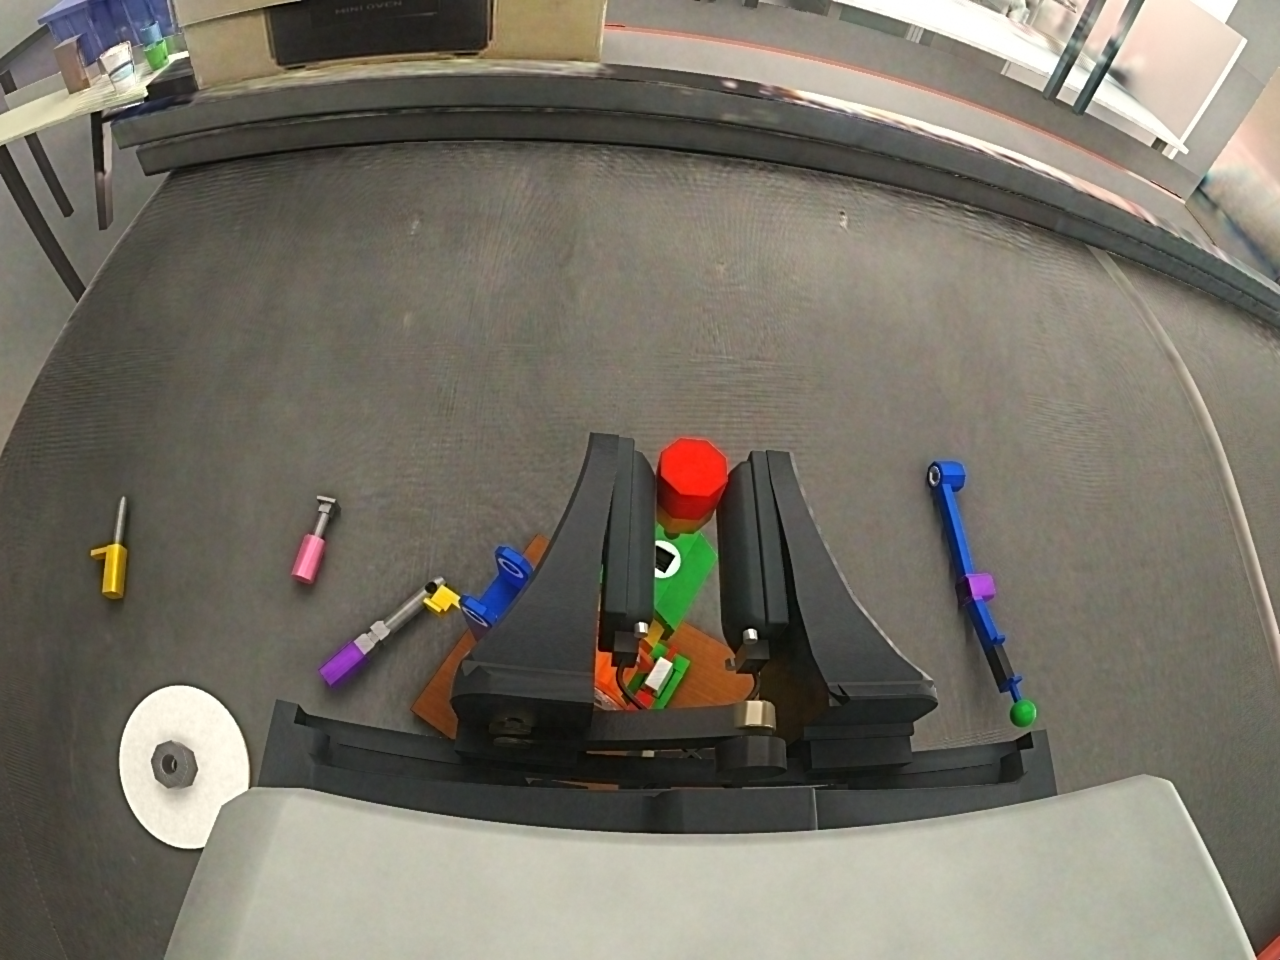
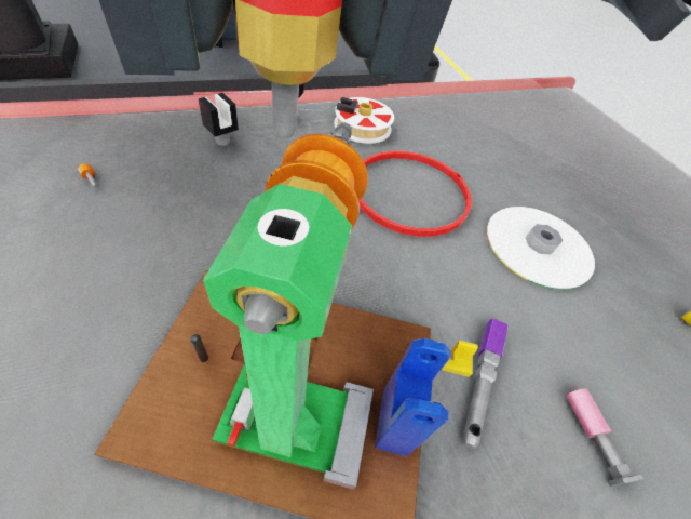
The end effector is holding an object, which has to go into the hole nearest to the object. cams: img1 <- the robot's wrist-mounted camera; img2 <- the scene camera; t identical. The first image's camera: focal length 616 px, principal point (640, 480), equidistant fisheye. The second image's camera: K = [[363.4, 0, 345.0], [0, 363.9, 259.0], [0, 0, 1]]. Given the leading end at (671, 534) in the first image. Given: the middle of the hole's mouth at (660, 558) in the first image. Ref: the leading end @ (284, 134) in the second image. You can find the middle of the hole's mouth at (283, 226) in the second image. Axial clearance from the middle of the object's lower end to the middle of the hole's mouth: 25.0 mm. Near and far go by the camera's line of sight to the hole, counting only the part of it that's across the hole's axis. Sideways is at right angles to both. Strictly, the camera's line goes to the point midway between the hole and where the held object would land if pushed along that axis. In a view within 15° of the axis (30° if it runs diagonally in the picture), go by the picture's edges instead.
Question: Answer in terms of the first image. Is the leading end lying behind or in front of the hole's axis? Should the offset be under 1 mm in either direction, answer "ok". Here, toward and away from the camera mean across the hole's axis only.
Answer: in front
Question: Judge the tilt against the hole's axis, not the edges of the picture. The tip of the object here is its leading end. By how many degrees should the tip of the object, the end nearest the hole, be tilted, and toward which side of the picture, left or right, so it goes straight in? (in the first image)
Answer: 2° to the left
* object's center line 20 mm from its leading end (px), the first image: (682, 501)
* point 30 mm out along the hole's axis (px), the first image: (677, 519)
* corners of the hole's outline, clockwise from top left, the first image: (657, 545), (674, 556), (664, 572), (646, 561)
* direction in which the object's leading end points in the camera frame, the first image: [-0.11, 0.51, 0.85]
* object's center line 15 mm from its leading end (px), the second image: (285, 60)
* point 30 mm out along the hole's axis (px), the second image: (281, 119)
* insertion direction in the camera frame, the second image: [-0.12, 0.62, 0.77]
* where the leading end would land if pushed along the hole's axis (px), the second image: (285, 219)
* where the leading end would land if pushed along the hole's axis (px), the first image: (657, 566)
